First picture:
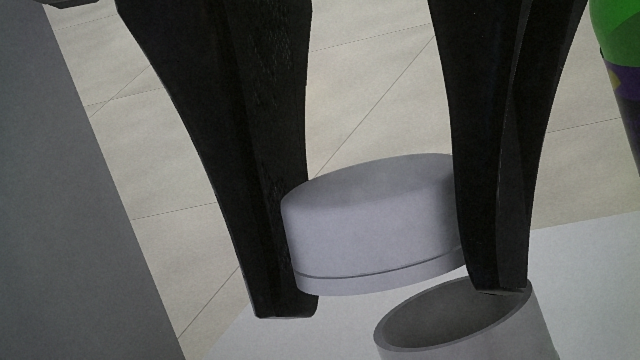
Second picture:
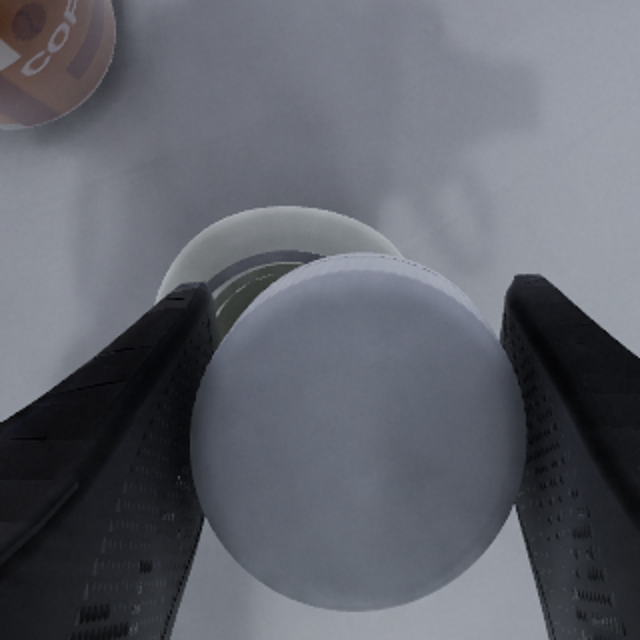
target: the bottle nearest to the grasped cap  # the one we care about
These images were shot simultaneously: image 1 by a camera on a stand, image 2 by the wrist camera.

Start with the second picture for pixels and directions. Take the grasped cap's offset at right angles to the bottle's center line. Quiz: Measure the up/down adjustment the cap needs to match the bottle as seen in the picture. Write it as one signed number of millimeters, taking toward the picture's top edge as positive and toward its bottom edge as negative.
+3.3 mm
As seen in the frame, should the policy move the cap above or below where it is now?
Above
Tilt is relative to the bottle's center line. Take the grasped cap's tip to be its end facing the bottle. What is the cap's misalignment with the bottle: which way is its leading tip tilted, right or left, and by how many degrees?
Right, 4.7 degrees
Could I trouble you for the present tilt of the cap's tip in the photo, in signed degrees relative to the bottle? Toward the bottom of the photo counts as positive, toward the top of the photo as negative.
-7.0°
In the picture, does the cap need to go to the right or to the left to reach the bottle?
It needs to go to the left.
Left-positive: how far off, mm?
-10.2 mm
